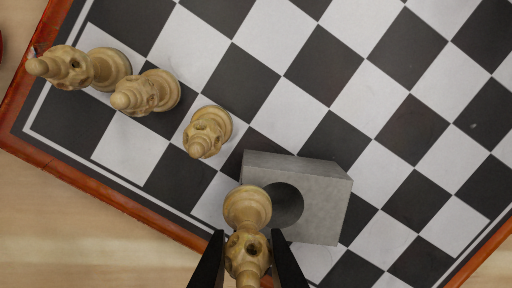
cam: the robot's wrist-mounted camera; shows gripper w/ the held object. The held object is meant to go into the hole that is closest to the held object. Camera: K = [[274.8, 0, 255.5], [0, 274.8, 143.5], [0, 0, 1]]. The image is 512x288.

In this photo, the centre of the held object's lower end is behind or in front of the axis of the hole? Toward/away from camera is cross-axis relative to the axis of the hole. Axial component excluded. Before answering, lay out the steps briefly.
Leading end at [247, 204], hole at [278, 206]
Gap along the axis ≈ 3.9 mm
Pushed straight in, it lands at [247, 201]
Its miss has a component of 8.7 px toward the viewer
Scale that way ≈ 1.53 px/mm
Offset = 8.7 / 1.53 = 5.7 mm
Answer: In front

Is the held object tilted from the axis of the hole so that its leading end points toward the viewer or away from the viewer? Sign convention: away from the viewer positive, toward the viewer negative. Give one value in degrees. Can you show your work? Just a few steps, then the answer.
If it were straight, the held object would be seen about 27° from end-on
It's seen about 31° from end-on
Its back end leans 31 - 27 = 4° away from the viewer, so its leading end points toward the viewer
Answer: -4

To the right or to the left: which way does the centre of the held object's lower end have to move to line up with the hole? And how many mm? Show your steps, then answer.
Leading end at [247, 204], hole at [278, 206]
Gap along the axis ≈ 3.9 mm
Pushed straight in, it lands at [247, 201]
Its miss has a component of 30.4 px to the left
Scale that way ≈ 1.67 px/mm
Offset = 30.4 / 1.67 = 18.2 mm
Answer: 18.2 mm right

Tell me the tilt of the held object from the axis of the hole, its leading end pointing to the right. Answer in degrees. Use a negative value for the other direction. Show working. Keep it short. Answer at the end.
Leading end at [247, 204]
50 mm back along its center line: [246, 269]
If it were straight, that would be at [247, 260]
The difference has a component of 2.9 px to the left
At about 2.45 px/mm, that's 2.9 / 2.45 = 1.2 mm
Its back end leans asin(1.2 / 50) = 1° that way, so its leading end points to the right
Answer: 1

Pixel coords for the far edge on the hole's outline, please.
[281, 228]

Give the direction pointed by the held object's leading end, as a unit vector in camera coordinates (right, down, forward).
[-0.02, -0.33, 0.95]

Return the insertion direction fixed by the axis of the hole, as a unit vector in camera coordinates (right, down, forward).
[-0.03, -0.25, 0.97]

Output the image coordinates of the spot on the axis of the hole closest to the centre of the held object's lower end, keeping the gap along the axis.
[279, 209]

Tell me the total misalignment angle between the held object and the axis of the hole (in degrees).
5
